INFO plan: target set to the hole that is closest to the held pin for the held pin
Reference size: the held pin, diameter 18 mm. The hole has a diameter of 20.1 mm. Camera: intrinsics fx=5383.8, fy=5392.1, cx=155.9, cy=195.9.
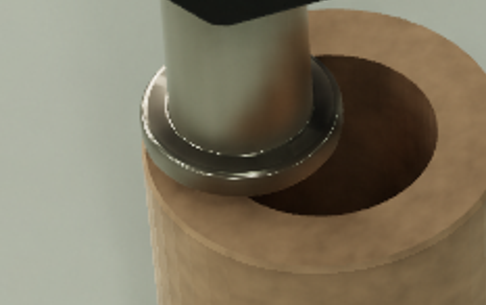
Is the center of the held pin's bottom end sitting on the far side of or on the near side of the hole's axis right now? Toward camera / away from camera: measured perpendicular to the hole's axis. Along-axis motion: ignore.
Far side
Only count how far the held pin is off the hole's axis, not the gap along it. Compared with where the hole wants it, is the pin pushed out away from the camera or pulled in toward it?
Pushed out
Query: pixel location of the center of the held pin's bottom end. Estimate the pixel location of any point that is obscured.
[242, 127]
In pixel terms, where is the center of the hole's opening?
[324, 134]
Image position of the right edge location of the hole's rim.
[437, 125]
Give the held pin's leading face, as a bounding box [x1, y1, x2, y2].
[142, 56, 343, 200]
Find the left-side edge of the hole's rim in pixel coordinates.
[211, 143]
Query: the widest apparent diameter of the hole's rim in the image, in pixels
227 px
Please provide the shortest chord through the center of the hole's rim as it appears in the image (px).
160 px
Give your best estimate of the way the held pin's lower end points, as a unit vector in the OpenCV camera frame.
[0.06, 0.69, 0.72]
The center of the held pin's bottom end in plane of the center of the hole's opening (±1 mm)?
Yes
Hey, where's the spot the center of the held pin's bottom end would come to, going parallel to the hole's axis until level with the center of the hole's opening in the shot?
[242, 129]
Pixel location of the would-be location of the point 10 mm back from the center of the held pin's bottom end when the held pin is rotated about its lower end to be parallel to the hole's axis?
[235, 46]
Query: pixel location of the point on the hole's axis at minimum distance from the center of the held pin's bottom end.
[324, 132]
